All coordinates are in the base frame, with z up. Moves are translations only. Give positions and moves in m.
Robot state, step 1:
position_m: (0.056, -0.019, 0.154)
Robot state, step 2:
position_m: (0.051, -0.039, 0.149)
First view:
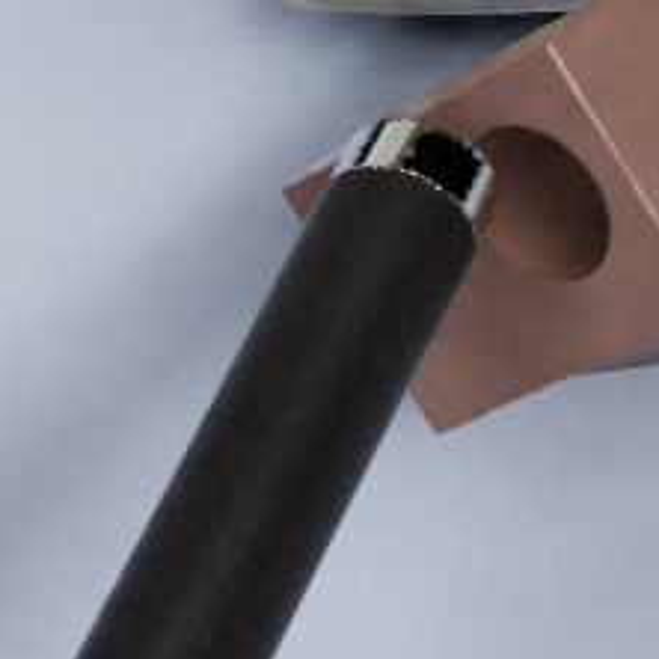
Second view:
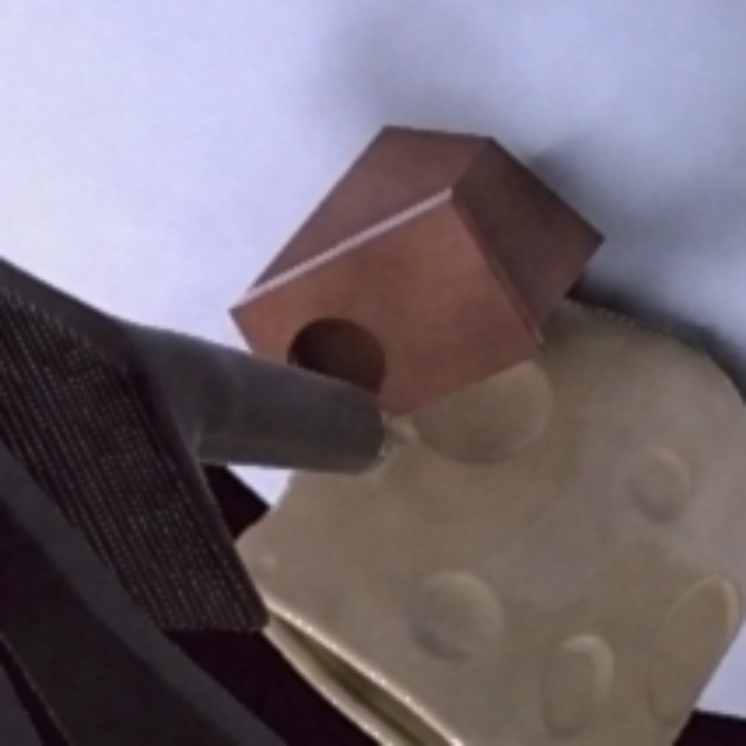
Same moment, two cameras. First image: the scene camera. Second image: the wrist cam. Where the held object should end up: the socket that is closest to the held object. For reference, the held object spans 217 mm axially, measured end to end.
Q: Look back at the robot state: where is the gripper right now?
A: (0.051, -0.039, 0.149)
